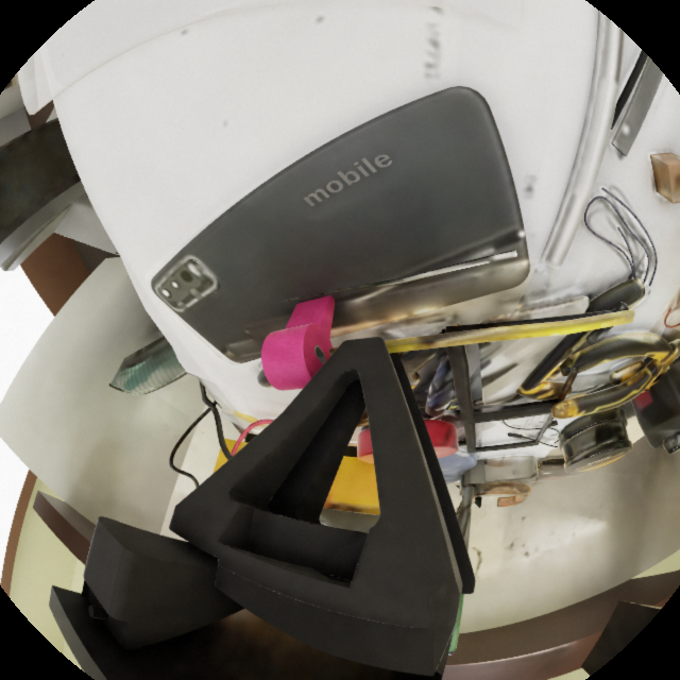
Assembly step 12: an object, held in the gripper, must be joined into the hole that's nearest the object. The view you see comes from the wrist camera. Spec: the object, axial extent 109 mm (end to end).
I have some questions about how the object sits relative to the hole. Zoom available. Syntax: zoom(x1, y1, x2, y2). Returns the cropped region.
zoom(300, 300, 410, 410)
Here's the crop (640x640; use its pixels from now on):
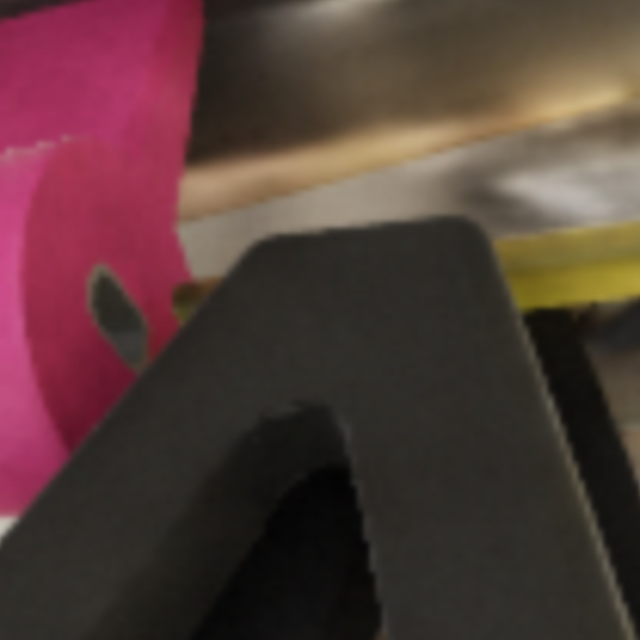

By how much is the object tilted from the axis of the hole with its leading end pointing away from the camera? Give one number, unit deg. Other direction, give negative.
1

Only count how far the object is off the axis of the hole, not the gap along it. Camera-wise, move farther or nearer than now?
Nearer

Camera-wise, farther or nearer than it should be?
Farther

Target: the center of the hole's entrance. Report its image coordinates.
(119, 318)

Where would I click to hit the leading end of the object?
(184, 315)

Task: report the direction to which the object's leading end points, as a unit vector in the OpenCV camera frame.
[-0.90, 0.12, 0.42]

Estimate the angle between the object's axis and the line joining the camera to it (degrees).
63°

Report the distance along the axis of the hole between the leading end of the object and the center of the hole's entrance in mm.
1 mm

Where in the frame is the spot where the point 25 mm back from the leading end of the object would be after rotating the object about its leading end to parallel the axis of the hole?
(574, 253)

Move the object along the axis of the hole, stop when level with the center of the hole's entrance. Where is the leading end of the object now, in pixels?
(164, 318)
